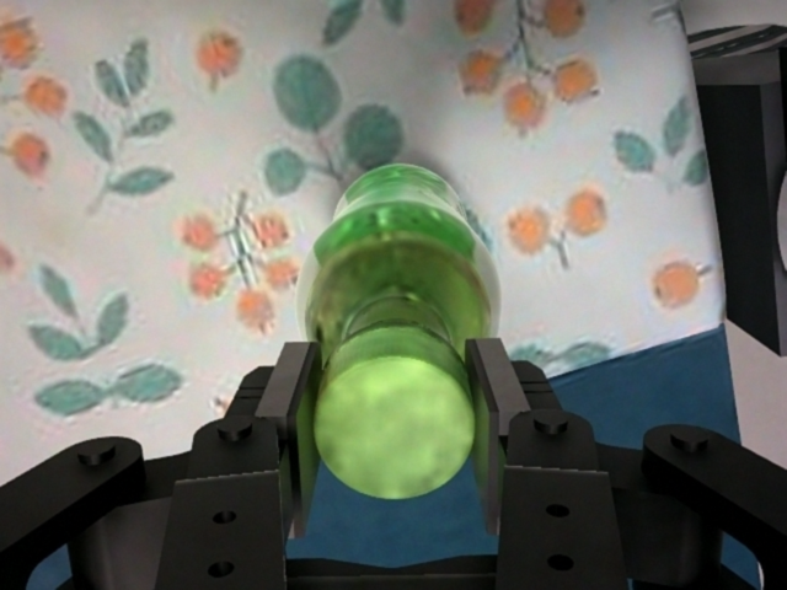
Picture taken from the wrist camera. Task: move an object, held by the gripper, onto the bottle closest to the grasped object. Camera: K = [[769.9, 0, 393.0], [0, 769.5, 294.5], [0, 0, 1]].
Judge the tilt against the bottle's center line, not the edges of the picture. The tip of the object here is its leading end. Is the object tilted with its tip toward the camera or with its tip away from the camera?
It's tilted 3° with its tip toward the camera.

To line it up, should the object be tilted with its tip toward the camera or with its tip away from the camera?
Tilt it 3° with its tip away from the camera.

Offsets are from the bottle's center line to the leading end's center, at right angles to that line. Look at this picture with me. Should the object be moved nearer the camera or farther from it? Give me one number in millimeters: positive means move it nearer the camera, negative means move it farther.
-3.9 mm

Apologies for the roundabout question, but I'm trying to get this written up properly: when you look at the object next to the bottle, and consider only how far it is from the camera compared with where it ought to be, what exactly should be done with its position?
Move it farther from the camera

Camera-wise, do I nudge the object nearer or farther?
farther
